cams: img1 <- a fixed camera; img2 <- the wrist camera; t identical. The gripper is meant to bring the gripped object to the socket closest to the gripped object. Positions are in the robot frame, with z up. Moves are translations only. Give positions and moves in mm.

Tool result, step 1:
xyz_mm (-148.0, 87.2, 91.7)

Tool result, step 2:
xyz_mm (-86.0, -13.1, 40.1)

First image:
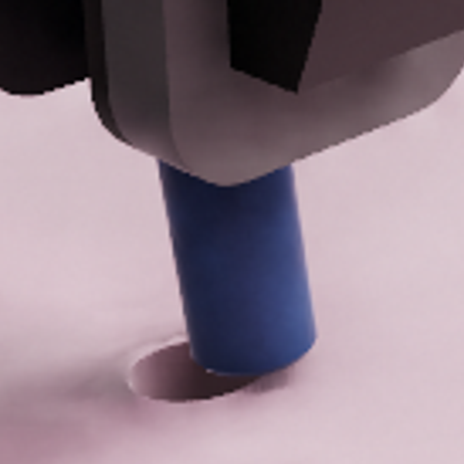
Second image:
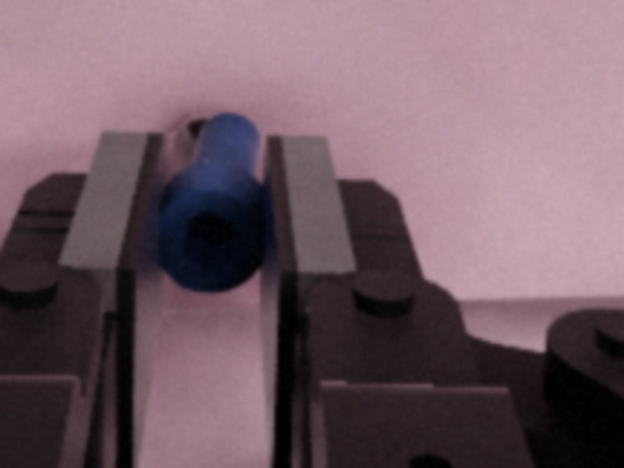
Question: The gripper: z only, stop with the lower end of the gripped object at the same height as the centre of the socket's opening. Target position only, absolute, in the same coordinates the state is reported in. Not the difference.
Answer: (-86.0, -13.1, 38.9)
